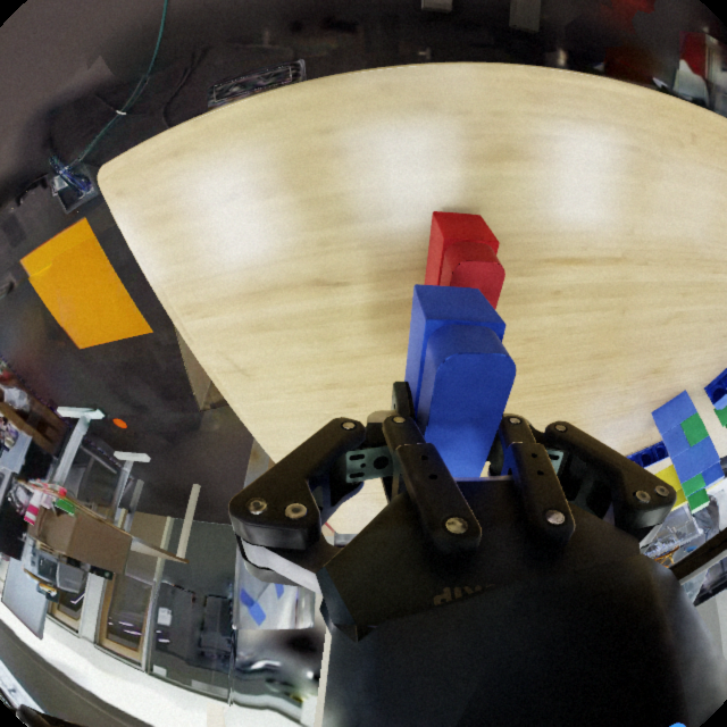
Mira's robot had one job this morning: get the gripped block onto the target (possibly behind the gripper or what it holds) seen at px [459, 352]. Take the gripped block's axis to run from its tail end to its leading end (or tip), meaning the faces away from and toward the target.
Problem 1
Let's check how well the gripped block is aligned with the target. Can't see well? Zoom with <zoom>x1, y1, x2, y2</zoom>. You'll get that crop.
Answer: <zoom>230, 180, 610, 560</zoom>
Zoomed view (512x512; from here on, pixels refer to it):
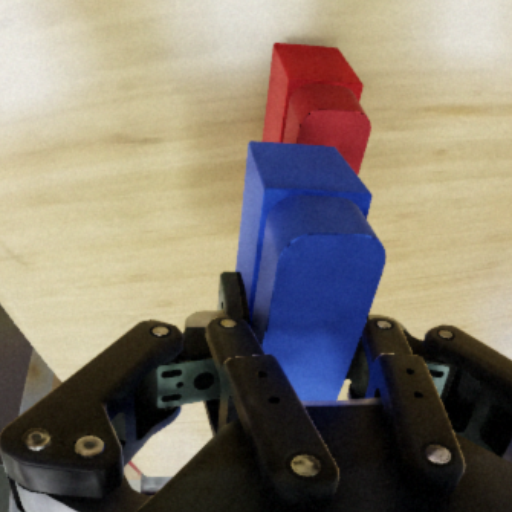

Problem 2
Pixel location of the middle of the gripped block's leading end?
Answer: [270, 291]

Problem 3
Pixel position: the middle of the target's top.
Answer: [310, 233]

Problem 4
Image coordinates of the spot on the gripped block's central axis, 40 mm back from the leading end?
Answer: [286, 362]

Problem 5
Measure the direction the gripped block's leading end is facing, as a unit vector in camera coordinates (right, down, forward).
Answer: [0.02, -0.53, 0.85]

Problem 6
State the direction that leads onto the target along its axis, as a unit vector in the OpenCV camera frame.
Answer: [0.01, -0.73, 0.68]

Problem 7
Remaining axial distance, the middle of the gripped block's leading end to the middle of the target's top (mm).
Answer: 26 mm

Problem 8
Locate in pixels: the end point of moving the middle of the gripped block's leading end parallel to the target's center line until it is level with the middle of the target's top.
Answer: [264, 245]

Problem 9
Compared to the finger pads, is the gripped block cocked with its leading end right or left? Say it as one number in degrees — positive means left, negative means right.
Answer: 2

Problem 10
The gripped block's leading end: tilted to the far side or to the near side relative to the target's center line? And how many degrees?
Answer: far side, 14°

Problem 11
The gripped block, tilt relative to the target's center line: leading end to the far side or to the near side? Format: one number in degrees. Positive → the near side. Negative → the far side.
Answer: -14

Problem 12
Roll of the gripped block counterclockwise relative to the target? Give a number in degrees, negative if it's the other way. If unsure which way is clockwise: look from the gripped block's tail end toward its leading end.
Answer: -1

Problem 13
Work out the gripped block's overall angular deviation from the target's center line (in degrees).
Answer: 15°
